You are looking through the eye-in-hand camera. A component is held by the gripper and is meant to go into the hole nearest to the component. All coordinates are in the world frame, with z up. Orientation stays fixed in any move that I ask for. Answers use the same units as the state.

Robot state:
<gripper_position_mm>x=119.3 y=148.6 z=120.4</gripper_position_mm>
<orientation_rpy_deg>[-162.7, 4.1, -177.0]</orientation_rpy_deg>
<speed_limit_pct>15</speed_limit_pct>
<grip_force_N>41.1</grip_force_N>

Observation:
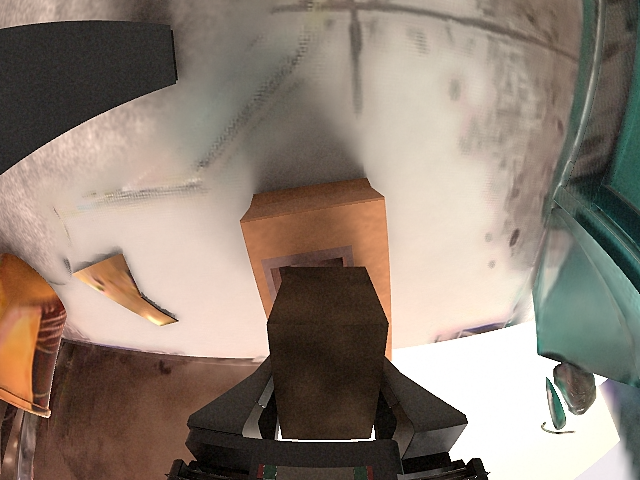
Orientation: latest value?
[-162.7, 4.1, -177.0]
